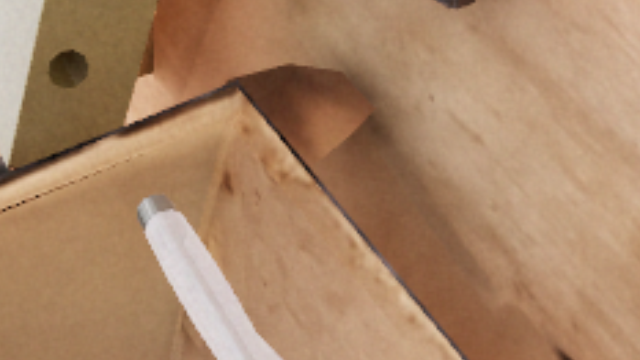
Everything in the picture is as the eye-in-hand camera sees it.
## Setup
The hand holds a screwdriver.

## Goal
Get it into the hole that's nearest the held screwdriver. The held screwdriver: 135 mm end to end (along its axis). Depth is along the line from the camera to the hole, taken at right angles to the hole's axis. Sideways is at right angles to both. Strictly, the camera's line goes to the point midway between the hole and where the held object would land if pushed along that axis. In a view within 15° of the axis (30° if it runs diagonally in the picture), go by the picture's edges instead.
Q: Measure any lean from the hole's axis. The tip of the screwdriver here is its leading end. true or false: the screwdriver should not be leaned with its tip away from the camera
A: false
